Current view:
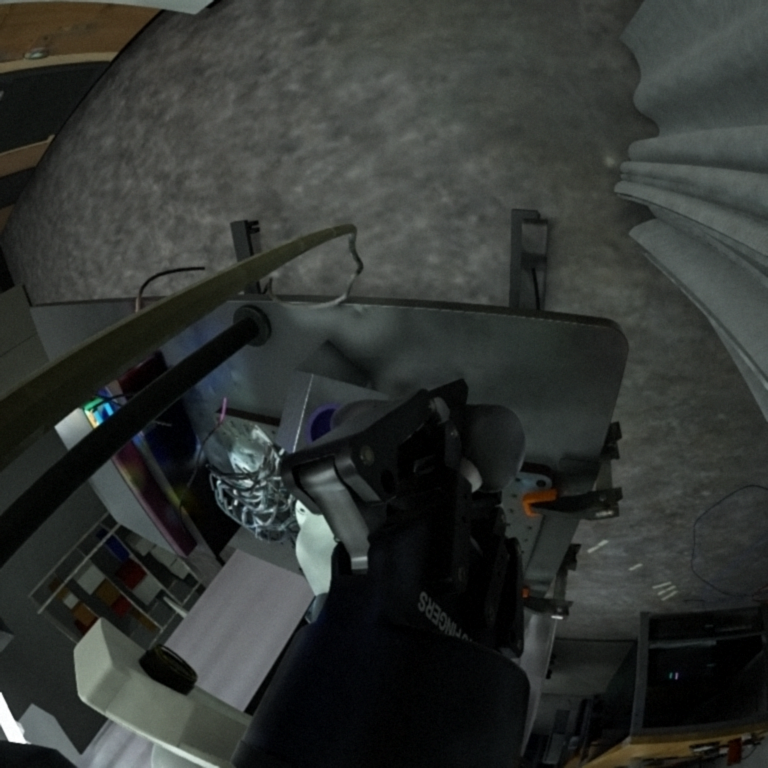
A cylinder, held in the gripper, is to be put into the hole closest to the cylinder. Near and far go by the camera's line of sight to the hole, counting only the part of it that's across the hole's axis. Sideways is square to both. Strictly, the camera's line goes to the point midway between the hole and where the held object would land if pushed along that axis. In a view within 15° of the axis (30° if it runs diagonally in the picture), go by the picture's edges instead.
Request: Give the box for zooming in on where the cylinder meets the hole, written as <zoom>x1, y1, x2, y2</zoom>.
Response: <zoom>240, 320, 360, 440</zoom>
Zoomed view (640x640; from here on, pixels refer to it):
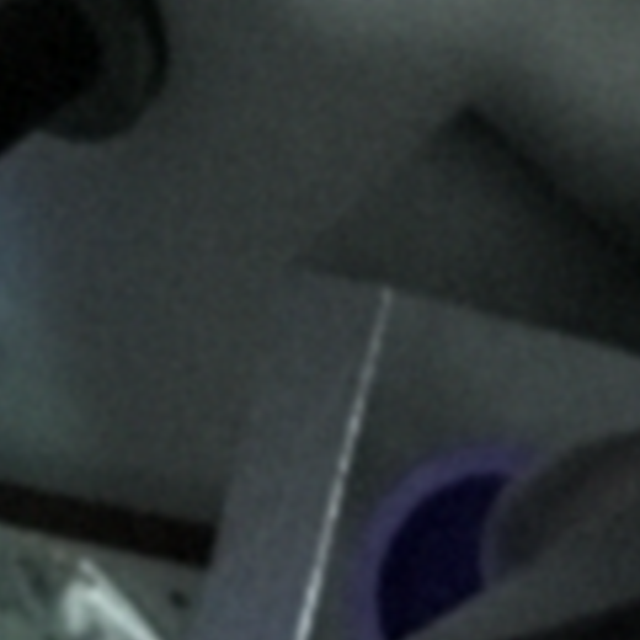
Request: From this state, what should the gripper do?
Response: Tilt the cylinder's rear end 4.6 degrees toward the bottom of the picture, pivoting on its leading end. Move the cylinder 9.6 mm toward the bottom of the picture and 9.9 mm to the far side. Then push it straight in.
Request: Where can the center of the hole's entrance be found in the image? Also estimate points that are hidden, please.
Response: [486, 589]
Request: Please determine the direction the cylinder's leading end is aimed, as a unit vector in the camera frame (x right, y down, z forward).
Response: [-0.55, -0.01, 0.84]
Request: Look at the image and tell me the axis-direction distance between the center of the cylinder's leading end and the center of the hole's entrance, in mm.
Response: 33.3 mm
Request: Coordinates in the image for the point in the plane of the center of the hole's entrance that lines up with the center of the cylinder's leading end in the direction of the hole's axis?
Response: [458, 510]
